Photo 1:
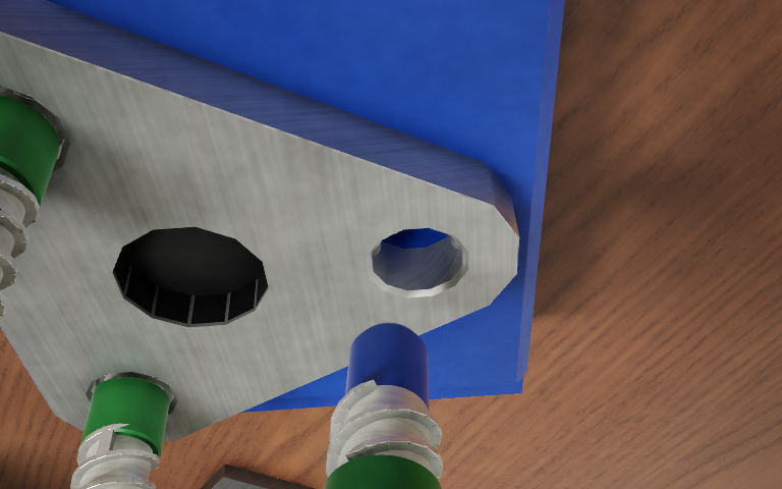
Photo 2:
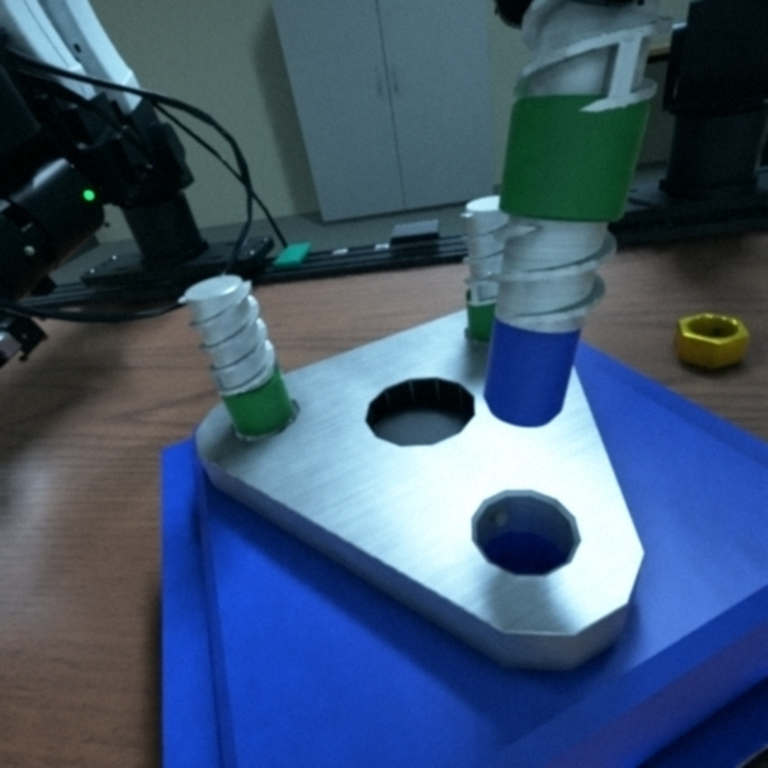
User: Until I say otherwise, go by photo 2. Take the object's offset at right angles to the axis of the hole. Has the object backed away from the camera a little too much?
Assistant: Yes
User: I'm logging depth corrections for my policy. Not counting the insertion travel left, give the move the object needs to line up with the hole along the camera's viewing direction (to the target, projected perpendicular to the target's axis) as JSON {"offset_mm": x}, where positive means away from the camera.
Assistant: {"offset_mm": -8.7}
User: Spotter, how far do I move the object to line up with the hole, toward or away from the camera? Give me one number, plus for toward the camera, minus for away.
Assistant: +8.7 mm
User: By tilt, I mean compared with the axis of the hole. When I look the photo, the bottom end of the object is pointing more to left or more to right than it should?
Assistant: left
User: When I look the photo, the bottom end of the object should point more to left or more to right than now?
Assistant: right
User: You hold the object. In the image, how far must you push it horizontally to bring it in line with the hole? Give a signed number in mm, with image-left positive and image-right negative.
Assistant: -0.8 mm
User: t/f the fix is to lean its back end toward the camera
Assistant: true
